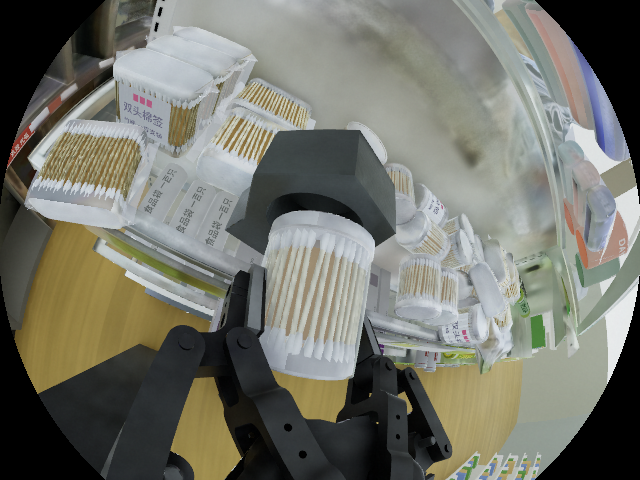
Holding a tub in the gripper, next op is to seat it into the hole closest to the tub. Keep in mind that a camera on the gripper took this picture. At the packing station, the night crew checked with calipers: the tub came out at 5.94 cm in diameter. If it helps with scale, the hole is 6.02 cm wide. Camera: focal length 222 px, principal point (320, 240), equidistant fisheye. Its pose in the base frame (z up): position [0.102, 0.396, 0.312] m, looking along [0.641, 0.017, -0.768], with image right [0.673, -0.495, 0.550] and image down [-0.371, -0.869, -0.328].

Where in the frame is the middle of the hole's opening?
(313, 227)

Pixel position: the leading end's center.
(322, 239)

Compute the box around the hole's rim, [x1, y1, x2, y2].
[266, 192, 363, 251]

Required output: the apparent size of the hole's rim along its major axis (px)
100

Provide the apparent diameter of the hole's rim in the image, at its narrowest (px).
55

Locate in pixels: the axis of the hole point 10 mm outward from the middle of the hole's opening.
(310, 241)

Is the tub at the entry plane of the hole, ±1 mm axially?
No

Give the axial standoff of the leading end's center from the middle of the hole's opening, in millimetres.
8.6

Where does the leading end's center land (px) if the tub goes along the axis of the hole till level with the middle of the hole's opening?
(325, 226)

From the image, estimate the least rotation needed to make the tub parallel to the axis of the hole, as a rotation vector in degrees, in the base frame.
[-3, 3, -2]

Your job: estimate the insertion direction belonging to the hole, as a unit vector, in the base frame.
[0.75, 0.66, 0.00]

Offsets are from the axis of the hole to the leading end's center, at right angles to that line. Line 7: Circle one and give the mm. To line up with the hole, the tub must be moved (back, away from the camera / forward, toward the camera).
Back, away from the camera, 2.9 mm

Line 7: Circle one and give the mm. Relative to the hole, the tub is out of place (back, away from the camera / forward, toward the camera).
Forward, toward the camera, 2.9 mm

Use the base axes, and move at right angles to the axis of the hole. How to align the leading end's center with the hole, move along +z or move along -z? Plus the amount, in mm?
5.6 mm -z

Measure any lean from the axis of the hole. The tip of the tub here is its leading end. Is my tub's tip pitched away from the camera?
No.

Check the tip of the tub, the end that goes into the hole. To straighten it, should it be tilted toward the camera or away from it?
Away from it
